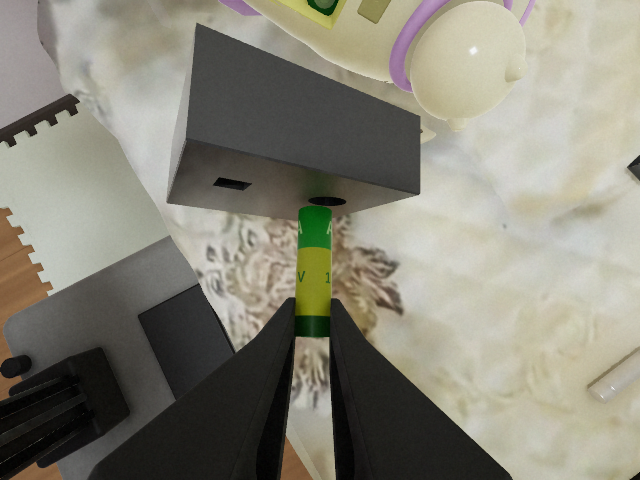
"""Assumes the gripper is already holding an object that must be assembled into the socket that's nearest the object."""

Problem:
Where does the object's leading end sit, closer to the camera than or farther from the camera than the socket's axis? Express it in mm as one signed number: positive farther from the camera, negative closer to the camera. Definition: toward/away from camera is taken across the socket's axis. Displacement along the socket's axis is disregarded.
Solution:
+2

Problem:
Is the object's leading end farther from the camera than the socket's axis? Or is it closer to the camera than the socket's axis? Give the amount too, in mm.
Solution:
Farther, 2 mm

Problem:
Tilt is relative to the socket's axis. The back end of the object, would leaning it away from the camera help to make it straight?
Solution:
Yes

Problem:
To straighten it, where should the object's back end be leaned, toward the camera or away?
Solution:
It should be leaned away from the camera.

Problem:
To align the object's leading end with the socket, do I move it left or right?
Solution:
Right

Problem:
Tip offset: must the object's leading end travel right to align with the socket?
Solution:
Yes

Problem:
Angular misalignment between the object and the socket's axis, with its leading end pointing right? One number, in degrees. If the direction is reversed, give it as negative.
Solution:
-1

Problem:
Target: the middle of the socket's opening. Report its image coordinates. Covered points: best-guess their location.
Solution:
[327, 201]

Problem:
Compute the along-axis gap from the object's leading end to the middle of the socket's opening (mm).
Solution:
3 mm

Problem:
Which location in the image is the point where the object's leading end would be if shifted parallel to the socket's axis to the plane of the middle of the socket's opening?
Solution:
[315, 202]

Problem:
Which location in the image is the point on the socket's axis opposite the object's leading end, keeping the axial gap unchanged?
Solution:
[327, 208]

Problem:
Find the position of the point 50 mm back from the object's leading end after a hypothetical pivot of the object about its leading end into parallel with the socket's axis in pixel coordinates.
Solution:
[310, 333]
